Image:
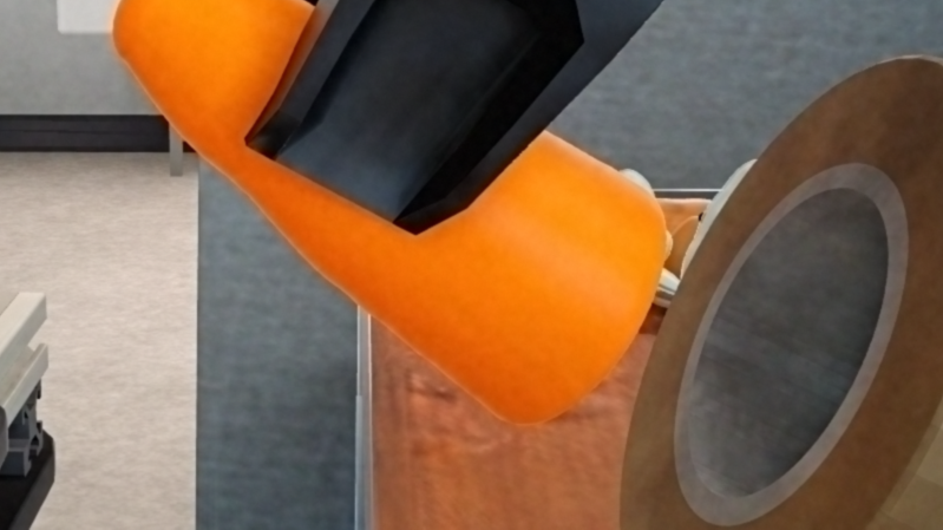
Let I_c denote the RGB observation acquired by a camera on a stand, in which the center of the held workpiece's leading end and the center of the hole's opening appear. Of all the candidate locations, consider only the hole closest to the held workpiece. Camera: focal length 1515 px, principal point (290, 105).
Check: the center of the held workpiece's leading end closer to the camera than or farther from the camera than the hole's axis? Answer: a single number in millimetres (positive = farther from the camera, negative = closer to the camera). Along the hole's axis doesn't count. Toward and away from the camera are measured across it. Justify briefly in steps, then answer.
Leading end at (578, 305), hole at (780, 337)
Gap along the axis ≈ 20.1 mm
Pushed straight in, it lands at (733, 378)
Its miss has a component of 25.6 px farther from the camera
Scale that way ≈ 3.89 px/mm
Offset = 25.6 / 3.89 = 6.6 mm
Final answer: 6.6
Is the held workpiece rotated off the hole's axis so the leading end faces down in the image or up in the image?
Down
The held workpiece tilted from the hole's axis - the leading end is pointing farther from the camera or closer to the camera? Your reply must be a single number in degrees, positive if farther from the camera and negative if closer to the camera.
10
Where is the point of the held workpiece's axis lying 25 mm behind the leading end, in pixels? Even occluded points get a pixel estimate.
(401, 195)
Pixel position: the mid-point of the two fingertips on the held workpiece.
(322, 174)
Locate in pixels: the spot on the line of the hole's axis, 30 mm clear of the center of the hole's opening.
(538, 223)
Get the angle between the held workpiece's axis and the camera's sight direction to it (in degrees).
62
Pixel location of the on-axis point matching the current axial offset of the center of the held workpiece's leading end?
(619, 261)
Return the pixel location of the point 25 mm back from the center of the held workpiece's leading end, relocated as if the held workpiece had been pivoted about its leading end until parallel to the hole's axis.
(380, 213)
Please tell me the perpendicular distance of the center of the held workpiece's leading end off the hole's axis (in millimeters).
9.2
